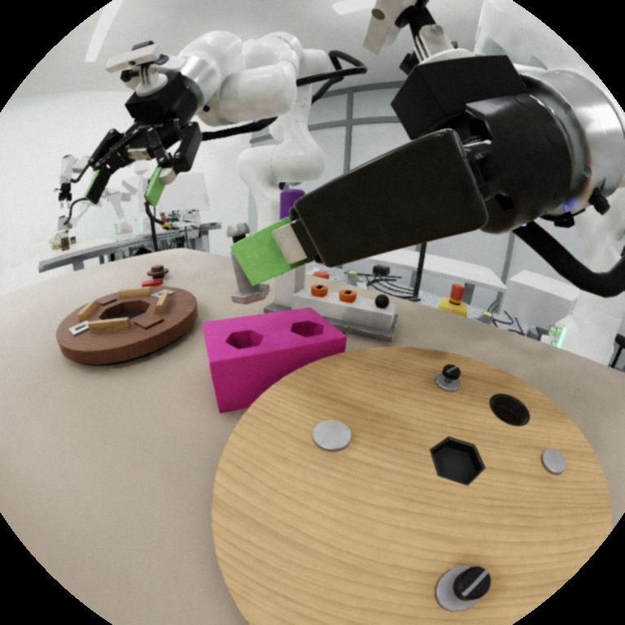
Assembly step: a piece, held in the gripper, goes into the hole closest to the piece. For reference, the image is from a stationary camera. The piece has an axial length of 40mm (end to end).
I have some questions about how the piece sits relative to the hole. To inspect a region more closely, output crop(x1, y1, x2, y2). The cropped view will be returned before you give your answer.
crop(160, 190, 330, 360)
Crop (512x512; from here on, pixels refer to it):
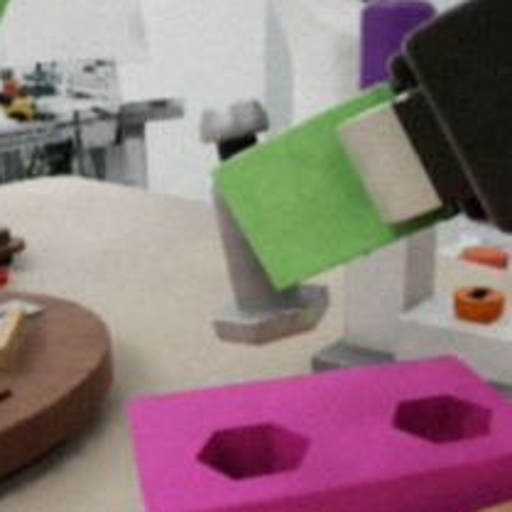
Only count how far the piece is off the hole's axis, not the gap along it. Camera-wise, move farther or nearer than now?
Nearer
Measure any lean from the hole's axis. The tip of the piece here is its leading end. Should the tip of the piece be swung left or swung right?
It should be swung left.
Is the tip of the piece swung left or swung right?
It's swung right.
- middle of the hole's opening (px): [254, 449]
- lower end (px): [275, 325]
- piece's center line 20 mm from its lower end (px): [252, 217]
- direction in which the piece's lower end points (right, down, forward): [0.14, 0.91, 0.39]
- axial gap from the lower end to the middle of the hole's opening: 23.4 mm
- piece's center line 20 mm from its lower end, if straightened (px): [273, 216]
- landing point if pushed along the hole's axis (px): [280, 441]
